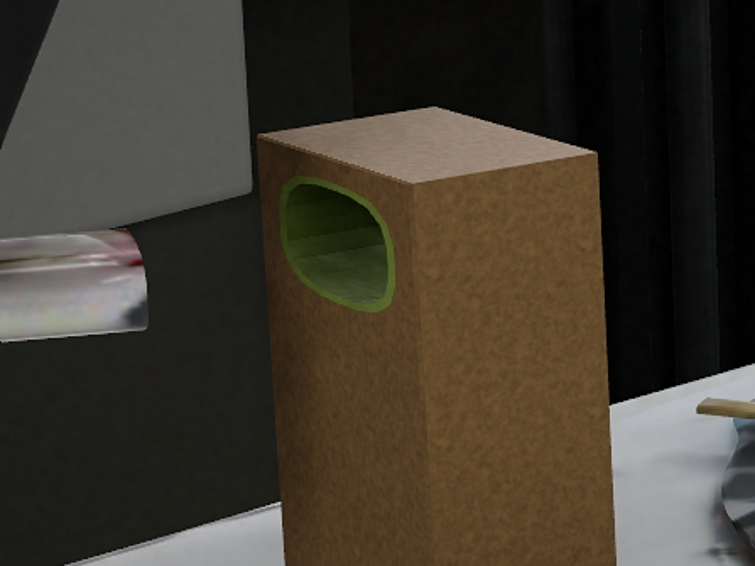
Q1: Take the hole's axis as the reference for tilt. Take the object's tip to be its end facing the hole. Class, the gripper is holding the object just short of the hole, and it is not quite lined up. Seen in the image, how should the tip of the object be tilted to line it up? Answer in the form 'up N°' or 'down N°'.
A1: up 5°

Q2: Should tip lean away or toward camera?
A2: away

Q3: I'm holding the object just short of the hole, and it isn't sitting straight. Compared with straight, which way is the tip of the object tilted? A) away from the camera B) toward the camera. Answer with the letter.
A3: B
